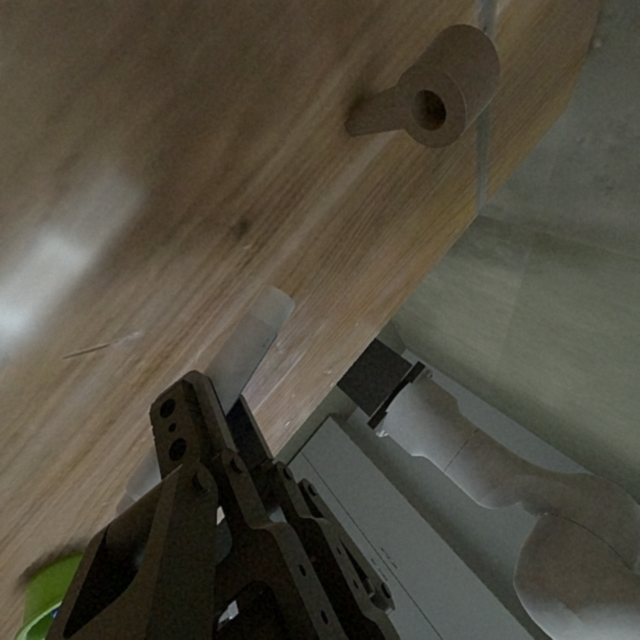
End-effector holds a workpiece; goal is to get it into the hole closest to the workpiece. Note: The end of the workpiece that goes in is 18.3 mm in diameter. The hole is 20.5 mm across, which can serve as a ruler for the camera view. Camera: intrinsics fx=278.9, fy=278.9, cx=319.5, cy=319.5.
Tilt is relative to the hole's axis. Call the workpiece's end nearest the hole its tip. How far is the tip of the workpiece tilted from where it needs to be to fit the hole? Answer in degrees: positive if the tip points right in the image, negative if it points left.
-6.5°
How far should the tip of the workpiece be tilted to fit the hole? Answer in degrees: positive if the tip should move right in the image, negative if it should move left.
+6.5°
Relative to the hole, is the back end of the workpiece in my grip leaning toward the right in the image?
Yes
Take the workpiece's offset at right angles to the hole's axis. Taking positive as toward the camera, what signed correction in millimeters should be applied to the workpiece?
-2 mm
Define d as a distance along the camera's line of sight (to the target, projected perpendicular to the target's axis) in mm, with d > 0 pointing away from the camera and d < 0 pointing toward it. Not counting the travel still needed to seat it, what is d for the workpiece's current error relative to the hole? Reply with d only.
-2
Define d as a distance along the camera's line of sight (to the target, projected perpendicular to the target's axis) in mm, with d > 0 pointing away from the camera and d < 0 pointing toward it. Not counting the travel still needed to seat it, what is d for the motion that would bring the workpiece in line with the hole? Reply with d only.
2
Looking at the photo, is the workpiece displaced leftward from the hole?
No
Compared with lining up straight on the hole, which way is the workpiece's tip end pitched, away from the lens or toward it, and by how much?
Away from the lens, 18.3°
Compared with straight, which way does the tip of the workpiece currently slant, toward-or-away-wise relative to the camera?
Away from the camera
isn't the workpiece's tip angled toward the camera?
no
